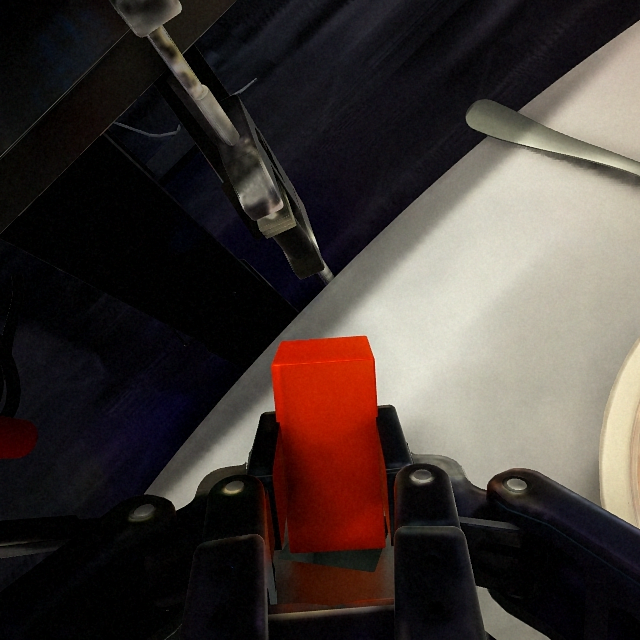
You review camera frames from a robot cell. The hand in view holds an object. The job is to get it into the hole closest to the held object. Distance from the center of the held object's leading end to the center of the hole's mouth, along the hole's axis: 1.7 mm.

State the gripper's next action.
Swing the object's tail end 3° to the far side, pivoting on its leading end. Roll it 17° clockwise, as seen from its tail end. Shift the object 4.9 mm to the near side. Then guide it straight in.
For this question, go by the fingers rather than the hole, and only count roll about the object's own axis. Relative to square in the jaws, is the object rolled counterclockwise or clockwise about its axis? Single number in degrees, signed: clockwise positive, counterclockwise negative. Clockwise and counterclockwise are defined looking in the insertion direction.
+1
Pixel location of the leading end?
x=337, y=523
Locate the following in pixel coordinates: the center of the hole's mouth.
x=338, y=536
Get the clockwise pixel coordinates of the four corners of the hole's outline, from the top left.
x=309, y=508, x=393, y=517, x=374, y=572, x=276, y=558
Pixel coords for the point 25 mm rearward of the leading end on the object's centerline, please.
x=331, y=452
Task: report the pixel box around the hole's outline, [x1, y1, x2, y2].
[276, 508, 393, 572]
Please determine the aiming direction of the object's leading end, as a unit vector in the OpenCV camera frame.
[0.08, 0.98, 0.19]
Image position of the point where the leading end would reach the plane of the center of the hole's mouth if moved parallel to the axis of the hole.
x=337, y=528
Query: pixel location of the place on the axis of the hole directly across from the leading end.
x=338, y=531
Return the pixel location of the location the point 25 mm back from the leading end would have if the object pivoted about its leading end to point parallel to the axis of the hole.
x=332, y=451
